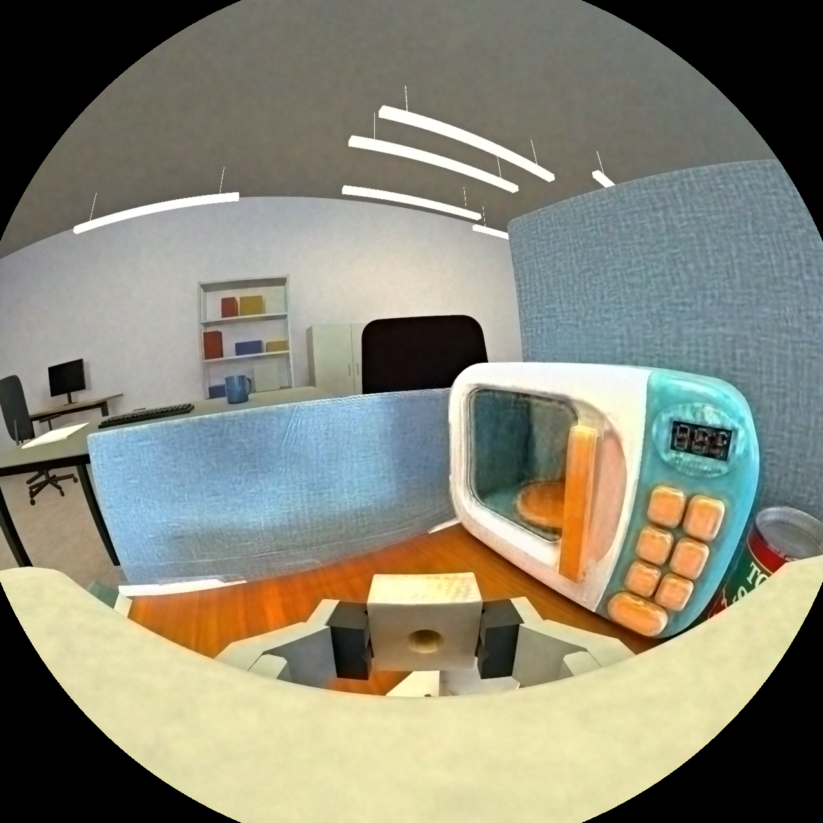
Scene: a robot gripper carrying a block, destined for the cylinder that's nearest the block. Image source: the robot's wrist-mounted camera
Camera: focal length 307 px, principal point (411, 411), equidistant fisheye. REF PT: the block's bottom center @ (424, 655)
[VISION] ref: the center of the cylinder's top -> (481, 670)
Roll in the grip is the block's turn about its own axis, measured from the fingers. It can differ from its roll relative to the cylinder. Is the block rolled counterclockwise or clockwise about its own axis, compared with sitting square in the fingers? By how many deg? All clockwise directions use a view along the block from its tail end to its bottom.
counterclockwise, 1°
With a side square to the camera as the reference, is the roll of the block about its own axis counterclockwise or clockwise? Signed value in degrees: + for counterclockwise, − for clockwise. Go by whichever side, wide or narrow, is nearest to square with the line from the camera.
1
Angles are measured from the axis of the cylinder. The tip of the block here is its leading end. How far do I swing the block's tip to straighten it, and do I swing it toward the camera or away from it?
8°, away from the camera
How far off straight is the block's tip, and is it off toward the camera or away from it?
8°, toward the camera
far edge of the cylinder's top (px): (481, 640)
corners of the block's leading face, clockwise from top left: (379, 639), (468, 638), (474, 669), (374, 670)
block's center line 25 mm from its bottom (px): (424, 598)
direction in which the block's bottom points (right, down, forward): [0.02, 1.00, 0.06]
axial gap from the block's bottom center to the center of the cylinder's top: 14 mm
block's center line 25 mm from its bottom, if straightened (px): (422, 607)
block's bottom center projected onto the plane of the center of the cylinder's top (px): (424, 674)
